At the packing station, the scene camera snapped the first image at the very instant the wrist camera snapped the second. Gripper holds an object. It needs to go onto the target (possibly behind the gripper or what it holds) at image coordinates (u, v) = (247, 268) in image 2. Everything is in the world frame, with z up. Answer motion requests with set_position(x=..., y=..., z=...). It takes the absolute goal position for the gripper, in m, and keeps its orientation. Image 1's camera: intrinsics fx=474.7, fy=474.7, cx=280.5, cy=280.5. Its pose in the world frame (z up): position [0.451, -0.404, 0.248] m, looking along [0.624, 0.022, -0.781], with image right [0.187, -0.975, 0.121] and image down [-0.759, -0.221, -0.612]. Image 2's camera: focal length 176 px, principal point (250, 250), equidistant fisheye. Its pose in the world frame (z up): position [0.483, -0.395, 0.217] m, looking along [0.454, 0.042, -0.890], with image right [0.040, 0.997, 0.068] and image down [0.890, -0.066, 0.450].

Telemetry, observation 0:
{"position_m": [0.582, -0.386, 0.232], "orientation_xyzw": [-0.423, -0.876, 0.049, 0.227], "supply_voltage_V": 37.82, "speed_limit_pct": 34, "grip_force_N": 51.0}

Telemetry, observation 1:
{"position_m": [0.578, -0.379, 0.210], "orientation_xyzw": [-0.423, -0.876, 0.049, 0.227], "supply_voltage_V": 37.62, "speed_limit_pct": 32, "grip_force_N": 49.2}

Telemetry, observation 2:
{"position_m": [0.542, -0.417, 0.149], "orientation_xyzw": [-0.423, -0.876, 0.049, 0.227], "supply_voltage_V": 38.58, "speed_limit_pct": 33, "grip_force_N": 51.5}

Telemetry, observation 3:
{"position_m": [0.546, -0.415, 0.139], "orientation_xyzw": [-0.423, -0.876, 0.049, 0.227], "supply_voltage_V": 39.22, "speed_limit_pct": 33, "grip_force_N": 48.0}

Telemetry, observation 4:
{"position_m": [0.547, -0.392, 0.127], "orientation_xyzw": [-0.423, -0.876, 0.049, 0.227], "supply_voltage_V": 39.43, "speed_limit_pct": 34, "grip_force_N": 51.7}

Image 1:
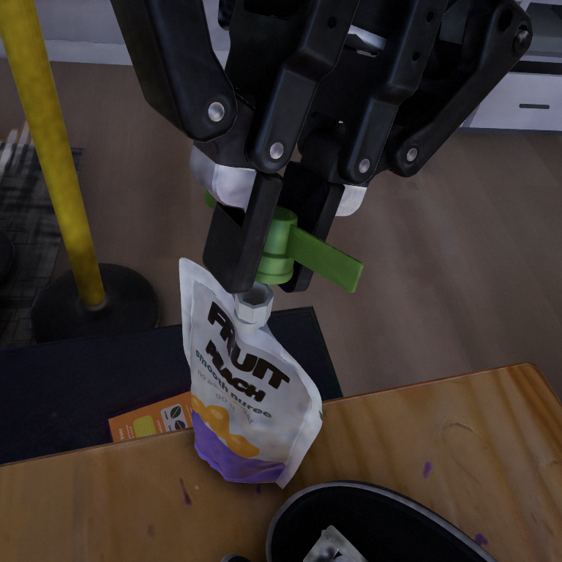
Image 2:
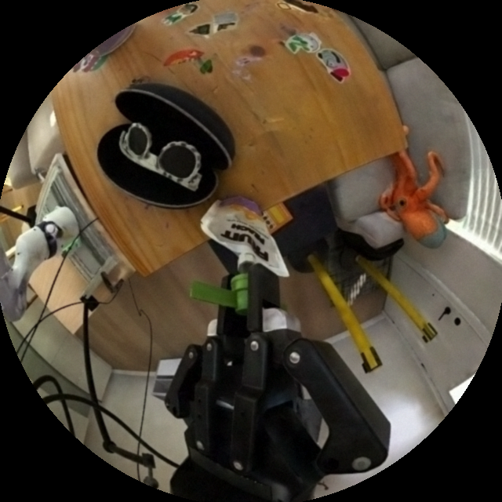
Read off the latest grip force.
51.7 N
